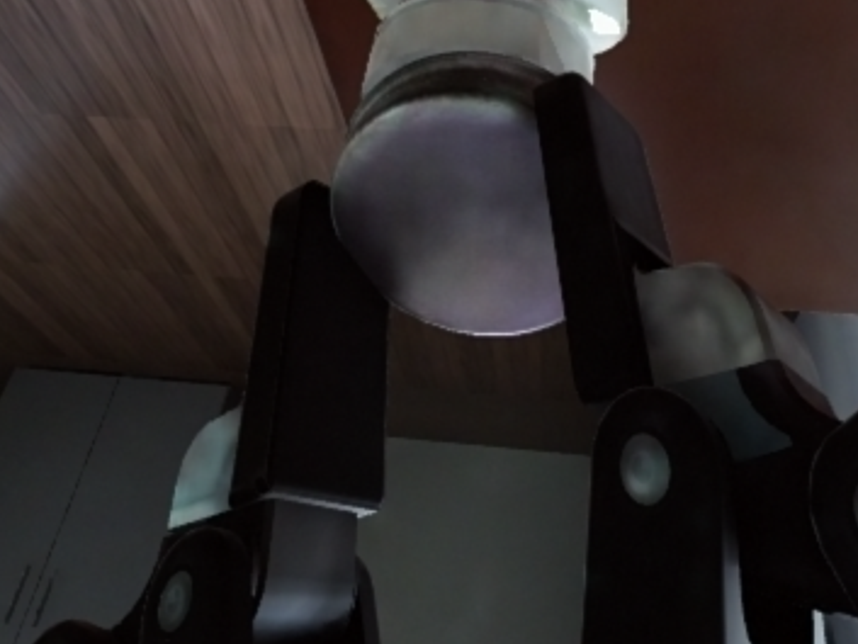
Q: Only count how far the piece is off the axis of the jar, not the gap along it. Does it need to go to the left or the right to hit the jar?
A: left
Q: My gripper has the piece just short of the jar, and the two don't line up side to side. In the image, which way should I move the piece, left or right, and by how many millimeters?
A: Left, 2.1 mm
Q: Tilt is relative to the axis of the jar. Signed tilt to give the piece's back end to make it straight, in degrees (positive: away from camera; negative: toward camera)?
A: +20.8°
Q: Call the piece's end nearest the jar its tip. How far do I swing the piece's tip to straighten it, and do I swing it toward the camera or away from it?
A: 20.8°, toward the camera
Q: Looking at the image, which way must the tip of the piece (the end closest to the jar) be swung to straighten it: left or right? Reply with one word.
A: left
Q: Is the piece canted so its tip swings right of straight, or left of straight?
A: Right
